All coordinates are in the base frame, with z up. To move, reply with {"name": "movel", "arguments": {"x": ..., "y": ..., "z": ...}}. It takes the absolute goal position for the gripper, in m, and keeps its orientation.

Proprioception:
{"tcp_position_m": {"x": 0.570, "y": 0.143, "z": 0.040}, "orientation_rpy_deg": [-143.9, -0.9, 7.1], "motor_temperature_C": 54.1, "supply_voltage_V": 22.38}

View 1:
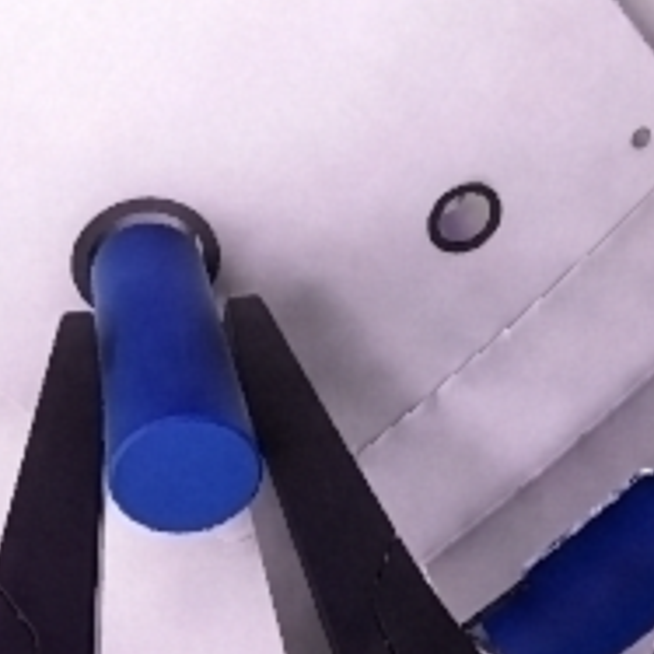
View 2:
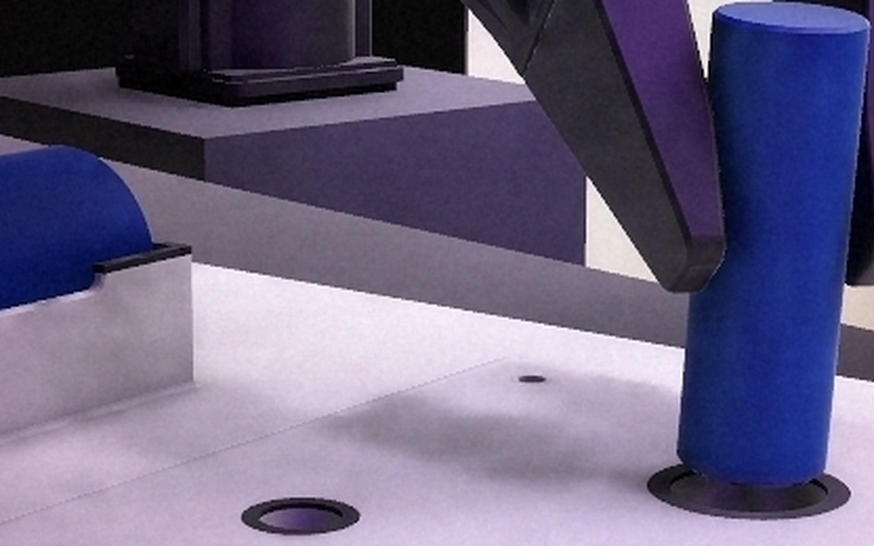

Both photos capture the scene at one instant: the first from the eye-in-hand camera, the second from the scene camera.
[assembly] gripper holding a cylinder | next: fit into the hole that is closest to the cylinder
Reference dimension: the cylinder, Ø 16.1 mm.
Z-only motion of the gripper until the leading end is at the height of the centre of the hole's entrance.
{"name": "movel", "arguments": {"x": 0.570, "y": 0.143, "z": 0.037}}
